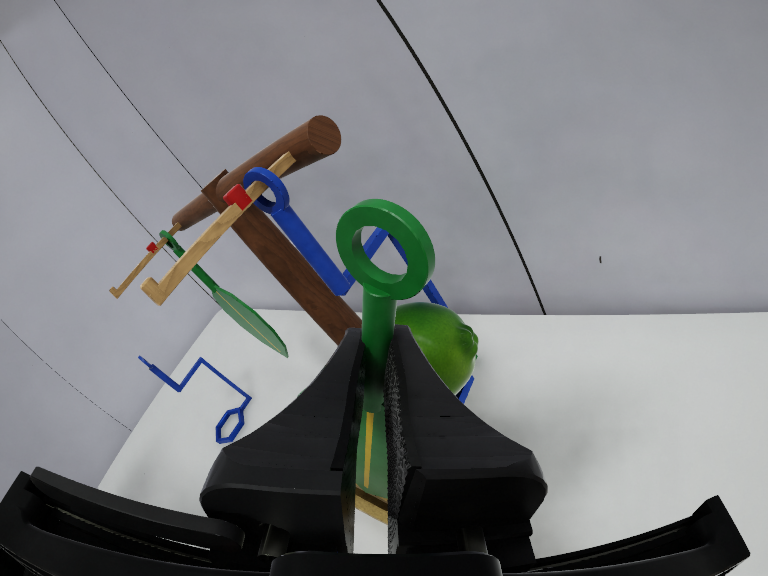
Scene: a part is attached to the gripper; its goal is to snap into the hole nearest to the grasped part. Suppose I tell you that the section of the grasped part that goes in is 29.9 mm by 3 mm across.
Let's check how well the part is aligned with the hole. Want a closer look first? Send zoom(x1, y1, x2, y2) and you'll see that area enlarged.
zoom(320, 410, 430, 520)
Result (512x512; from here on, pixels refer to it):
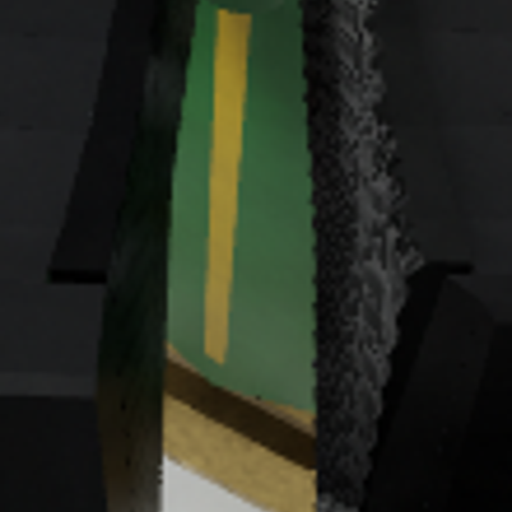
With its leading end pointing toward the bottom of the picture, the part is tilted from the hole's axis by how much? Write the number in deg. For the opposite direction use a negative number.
12
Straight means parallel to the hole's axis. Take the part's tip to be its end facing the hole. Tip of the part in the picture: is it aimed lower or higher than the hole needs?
lower
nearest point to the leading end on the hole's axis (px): (217, 394)
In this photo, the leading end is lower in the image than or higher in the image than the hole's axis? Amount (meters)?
higher, 0.0025 m
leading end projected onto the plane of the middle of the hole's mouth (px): (219, 381)
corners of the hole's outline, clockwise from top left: (123, 324), (333, 437), (313, 472), (102, 358)
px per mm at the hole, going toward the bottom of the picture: 7.0
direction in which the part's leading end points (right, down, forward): [-0.06, 0.74, 0.67]
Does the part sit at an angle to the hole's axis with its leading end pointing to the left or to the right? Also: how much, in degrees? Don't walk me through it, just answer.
left, 1°
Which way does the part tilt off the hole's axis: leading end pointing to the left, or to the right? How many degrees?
left, 1°
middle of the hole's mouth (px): (217, 399)
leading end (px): (219, 376)
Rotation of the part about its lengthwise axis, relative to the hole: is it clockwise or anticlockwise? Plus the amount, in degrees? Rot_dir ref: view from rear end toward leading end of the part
clockwise, 4°
